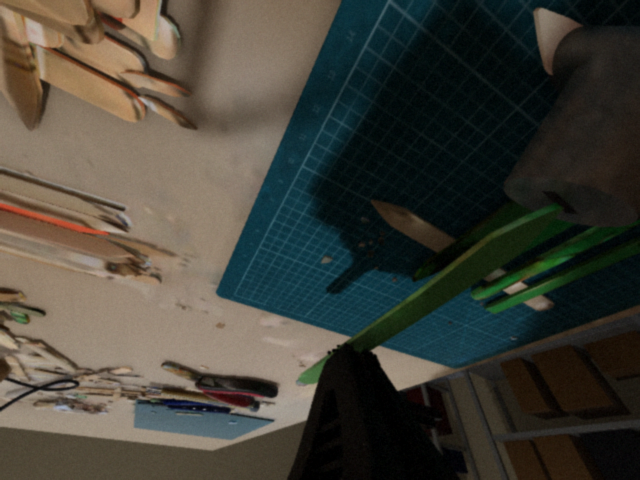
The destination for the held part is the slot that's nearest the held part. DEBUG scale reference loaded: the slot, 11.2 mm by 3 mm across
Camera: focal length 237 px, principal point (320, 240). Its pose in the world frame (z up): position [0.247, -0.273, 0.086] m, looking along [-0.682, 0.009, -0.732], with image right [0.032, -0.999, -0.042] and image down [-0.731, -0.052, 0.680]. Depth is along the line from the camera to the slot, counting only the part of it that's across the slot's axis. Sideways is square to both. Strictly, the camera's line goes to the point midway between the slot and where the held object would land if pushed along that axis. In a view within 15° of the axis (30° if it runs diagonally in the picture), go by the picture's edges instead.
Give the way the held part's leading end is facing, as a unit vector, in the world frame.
[0.86, -0.51, -0.09]
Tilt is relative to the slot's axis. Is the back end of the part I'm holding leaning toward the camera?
No.
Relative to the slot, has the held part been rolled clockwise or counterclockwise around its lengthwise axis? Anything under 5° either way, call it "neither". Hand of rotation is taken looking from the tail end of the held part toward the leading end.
neither
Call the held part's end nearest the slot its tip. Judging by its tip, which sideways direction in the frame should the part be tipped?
Left
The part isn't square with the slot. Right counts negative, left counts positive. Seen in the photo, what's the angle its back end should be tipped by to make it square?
-22.4°
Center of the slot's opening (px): (560, 202)
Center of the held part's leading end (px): (560, 205)
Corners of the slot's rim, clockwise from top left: (540, 190), (555, 191), (579, 214), (564, 212)
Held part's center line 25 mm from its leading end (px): (467, 268)
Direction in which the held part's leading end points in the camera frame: [0.54, -0.66, -0.53]
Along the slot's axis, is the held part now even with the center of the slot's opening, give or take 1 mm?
Yes
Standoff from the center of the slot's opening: 0.8 mm
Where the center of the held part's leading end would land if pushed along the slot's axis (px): (562, 202)
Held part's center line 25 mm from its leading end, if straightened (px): (499, 295)
